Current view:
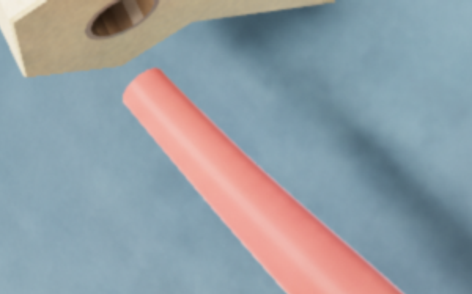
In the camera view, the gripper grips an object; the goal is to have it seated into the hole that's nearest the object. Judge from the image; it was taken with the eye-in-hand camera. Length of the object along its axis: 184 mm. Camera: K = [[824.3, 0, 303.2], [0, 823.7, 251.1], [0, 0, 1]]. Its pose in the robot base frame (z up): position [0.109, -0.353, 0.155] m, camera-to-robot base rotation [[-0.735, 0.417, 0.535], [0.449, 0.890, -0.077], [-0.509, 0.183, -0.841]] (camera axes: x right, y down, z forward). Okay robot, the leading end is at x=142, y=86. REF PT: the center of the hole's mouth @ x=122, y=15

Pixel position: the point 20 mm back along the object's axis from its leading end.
x=224, y=175
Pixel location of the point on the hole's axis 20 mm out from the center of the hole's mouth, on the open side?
x=178, y=127
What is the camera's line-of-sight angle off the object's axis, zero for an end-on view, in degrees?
65 degrees
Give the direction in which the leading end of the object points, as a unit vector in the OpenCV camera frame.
[-0.67, -0.72, 0.17]
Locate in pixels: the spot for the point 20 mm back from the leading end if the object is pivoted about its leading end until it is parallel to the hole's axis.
x=197, y=197
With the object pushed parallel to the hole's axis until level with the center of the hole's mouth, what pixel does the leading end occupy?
x=113, y=29
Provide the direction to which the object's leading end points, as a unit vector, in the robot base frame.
[0.28, -0.96, 0.07]
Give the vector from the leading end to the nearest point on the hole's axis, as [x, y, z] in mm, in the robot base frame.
[-3.7, 0.0, 1.3]
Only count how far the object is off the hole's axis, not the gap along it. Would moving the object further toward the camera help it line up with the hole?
Yes
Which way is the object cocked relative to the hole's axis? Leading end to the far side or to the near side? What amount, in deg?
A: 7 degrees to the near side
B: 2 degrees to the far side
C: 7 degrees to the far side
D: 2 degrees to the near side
C
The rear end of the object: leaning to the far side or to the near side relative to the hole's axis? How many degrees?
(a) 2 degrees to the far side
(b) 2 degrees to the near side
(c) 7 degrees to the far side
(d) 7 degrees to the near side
d
